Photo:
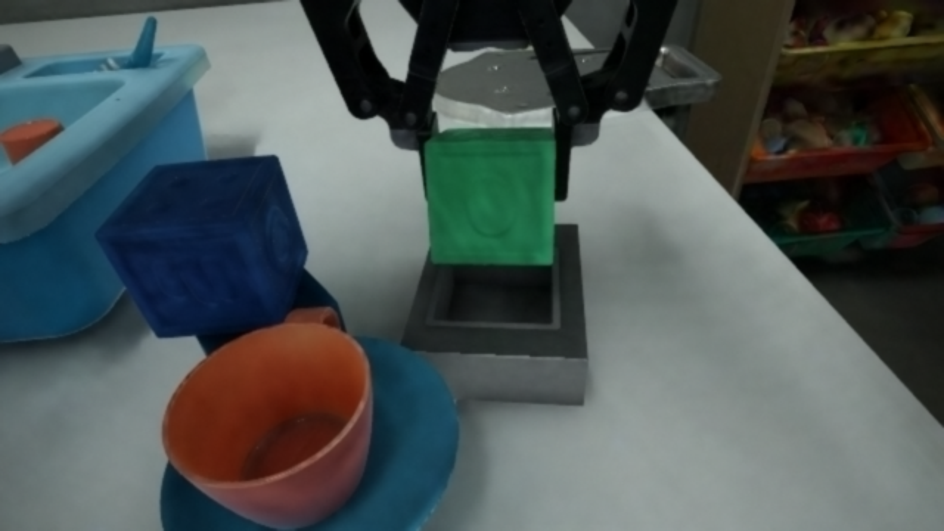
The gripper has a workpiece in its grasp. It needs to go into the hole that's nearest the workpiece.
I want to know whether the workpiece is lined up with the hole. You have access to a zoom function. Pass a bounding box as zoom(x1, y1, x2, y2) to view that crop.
zoom(340, 110, 680, 450)
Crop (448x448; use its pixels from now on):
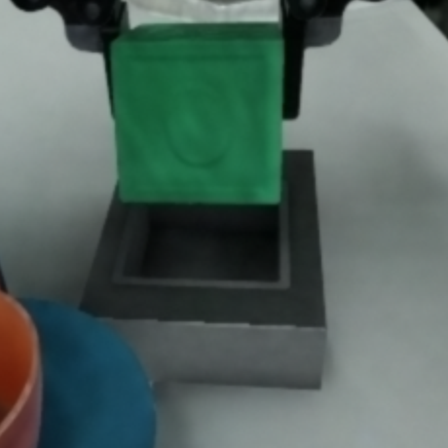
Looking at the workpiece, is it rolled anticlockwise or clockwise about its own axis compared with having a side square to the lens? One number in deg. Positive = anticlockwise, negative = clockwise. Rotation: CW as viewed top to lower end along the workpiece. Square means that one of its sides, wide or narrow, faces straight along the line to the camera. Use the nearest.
-5
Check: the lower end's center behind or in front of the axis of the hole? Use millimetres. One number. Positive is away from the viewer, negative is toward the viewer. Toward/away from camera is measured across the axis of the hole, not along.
0.7
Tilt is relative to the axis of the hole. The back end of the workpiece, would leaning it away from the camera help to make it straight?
No
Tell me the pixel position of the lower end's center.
[205, 179]
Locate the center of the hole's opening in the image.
[205, 227]
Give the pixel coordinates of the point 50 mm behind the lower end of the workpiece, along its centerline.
[202, 40]
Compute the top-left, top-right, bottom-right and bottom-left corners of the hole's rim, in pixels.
[144, 182], [279, 184], [280, 282], [120, 277]
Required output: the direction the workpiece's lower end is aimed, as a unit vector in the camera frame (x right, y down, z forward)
[0.03, 0.94, 0.34]
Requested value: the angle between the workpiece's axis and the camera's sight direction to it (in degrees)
72 deg
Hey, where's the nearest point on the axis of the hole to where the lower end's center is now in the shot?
[203, 181]
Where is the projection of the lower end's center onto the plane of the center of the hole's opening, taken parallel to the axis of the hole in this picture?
[207, 226]
